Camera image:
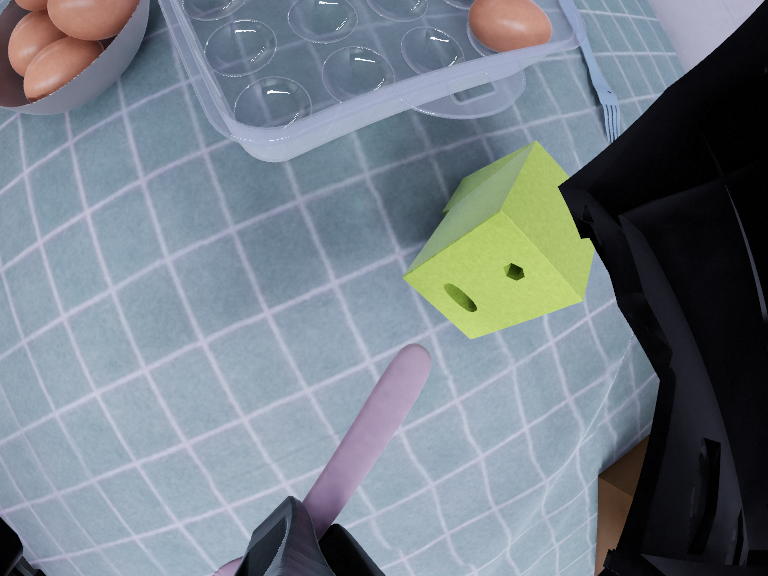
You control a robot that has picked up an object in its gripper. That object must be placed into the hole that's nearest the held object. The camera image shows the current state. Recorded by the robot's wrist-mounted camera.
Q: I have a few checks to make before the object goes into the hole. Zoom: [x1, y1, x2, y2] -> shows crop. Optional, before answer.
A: [330, 250, 560, 480]
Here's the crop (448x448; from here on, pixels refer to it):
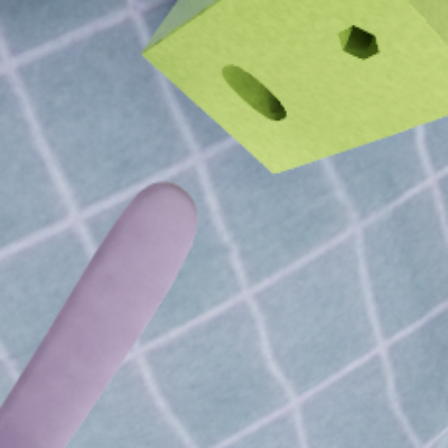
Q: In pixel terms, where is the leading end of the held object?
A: (182, 189)
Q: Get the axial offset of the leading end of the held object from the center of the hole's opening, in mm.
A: 29
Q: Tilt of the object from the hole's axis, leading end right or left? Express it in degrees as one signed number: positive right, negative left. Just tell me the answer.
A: 1
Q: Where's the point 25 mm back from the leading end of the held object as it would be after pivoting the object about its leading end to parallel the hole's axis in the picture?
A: (120, 290)
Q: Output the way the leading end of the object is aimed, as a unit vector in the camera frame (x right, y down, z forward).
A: [0.52, -0.69, 0.50]
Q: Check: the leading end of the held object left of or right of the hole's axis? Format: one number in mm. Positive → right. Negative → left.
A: -3
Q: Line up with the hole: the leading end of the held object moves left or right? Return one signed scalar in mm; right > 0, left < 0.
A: 3
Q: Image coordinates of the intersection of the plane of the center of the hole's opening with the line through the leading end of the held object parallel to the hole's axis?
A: (241, 87)
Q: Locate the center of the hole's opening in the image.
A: (254, 93)
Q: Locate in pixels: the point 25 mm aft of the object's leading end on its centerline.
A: (118, 290)
